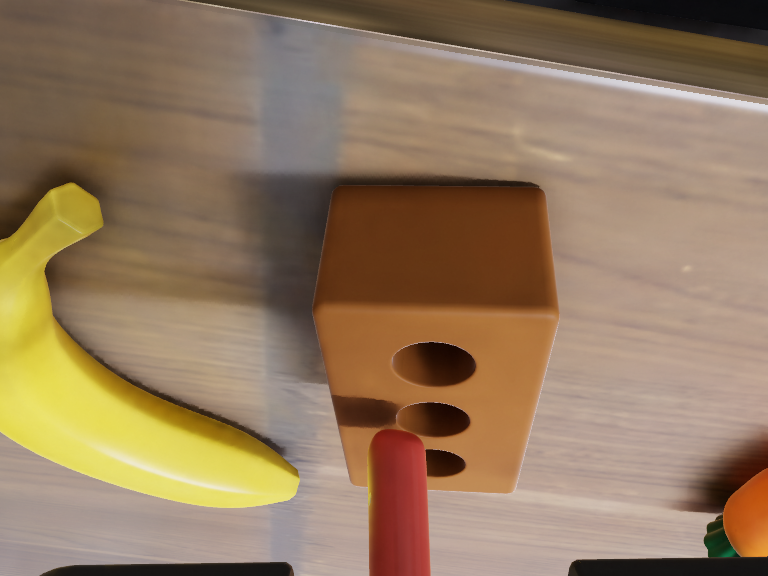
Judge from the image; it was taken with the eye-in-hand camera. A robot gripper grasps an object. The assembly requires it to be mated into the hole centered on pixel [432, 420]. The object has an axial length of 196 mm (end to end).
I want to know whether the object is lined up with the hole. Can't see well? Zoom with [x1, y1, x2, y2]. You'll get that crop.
[290, 296, 570, 576]
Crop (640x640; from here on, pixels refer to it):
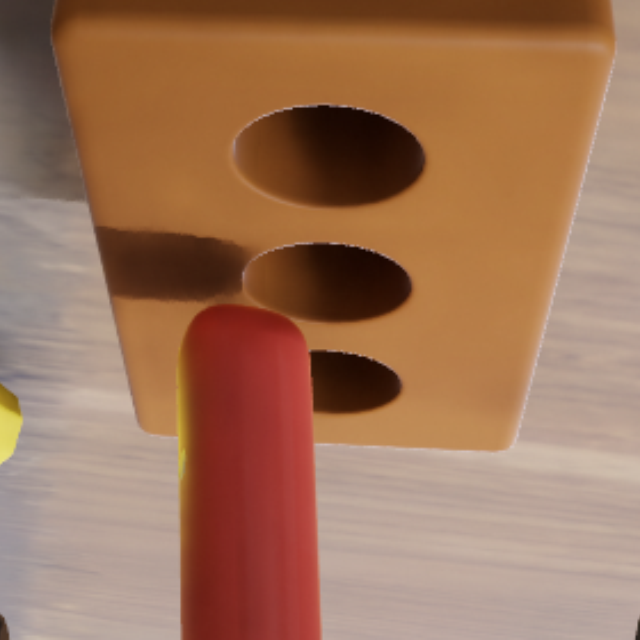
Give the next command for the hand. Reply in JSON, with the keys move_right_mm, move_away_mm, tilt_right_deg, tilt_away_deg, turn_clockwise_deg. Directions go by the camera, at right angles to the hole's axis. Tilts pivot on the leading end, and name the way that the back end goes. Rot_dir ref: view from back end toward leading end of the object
{"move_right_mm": 9.6, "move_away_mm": 2.6, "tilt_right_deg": 0, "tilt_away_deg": 1, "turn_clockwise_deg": 0}
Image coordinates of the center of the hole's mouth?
(326, 285)
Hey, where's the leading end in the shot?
(242, 317)
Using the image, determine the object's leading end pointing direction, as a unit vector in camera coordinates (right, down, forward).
[0.06, -0.77, 0.64]
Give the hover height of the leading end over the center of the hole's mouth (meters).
0.0061 m
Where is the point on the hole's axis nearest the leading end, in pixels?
(324, 332)
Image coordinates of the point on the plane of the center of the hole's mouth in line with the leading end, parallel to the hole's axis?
(245, 270)
